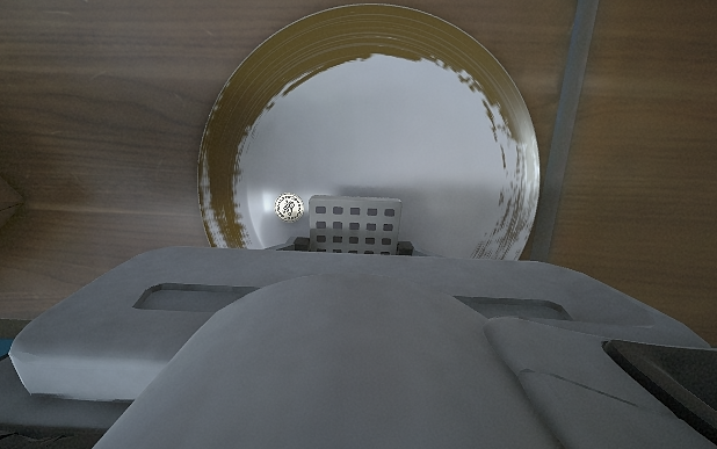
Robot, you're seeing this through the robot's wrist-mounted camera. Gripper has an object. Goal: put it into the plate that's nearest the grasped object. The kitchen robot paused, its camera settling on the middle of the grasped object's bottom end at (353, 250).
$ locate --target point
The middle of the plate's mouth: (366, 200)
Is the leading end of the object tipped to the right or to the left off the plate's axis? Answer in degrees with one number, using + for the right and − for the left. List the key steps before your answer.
Leading end at (353, 250)
10 mm back along its center line: (352, 257)
If it were straight, that would be at (353, 254)
The difference has a component of 0.3 px to the left
At about 1.49 px/mm, that's 0.3 / 1.49 = 0.2 mm
Its back end leans asin(0.2 / 10) = 1° that way, so its leading end points to the right
=> 1
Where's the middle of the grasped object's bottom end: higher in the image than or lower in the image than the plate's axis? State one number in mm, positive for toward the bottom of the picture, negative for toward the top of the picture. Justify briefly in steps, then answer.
Leading end at (353, 250), plate at (366, 200)
Gap along the axis ≈ 23.1 mm
Pushed straight in, it lands at (352, 242)
Its miss has a component of 41.7 px toward the bottom of the picture
Scale that way ≈ 1.26 px/mm
Offset = 41.7 / 1.26 = 33.1 mm
=> 33.1
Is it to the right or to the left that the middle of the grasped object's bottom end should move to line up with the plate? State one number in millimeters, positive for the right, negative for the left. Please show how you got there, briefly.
Leading end at (353, 250), plate at (366, 200)
Gap along the axis ≈ 23.1 mm
Pushed straight in, it lands at (352, 242)
Its miss has a component of 13.5 px to the left
Scale that way ≈ 1.28 px/mm
Offset = 13.5 / 1.28 = 10.5 mm
=> 10.5
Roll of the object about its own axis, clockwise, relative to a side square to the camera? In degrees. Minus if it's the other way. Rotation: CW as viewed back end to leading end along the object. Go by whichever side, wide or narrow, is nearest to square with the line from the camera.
1
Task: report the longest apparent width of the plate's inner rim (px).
341
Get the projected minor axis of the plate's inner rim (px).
332
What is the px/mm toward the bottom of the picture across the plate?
1.3
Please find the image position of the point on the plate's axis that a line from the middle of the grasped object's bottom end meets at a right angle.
(368, 203)
